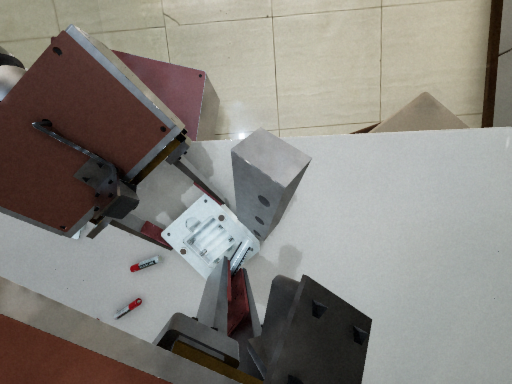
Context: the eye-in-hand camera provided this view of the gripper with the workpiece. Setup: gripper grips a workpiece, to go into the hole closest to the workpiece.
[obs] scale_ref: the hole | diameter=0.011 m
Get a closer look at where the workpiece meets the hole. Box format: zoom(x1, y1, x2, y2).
zoom(200, 190, 300, 290)
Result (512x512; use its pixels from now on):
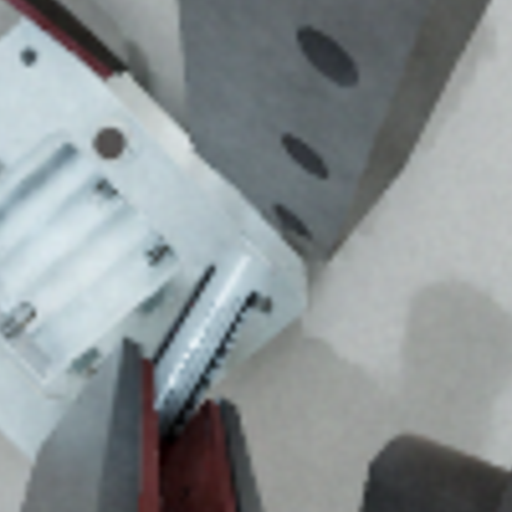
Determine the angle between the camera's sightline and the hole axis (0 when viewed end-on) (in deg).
71.2
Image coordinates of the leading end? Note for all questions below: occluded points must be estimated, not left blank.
(251, 253)
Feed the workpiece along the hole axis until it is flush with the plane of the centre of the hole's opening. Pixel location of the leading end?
(327, 165)
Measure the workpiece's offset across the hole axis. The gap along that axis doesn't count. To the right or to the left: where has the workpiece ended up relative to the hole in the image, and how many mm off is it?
To the right, 3.9 mm
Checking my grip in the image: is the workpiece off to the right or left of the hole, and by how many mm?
Right, 3.9 mm
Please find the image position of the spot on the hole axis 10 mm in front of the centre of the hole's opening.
(269, 197)
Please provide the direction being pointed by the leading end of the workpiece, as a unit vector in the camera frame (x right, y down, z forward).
[0.52, -0.80, 0.31]
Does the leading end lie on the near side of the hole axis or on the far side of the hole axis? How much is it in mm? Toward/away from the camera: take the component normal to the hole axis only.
Unclear from this view: probably between 9.0 mm to the near side and 3.0 mm to the far side. A closer look or another angle would help.
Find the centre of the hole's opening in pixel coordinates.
(305, 157)
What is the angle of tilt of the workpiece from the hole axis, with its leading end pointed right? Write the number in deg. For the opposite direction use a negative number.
-10.2
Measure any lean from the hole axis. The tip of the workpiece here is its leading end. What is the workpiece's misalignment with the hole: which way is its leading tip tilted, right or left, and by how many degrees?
Left, 10.2 degrees
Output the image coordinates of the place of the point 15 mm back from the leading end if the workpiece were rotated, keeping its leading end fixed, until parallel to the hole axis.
(188, 325)
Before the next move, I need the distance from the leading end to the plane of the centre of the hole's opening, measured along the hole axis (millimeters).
20.0
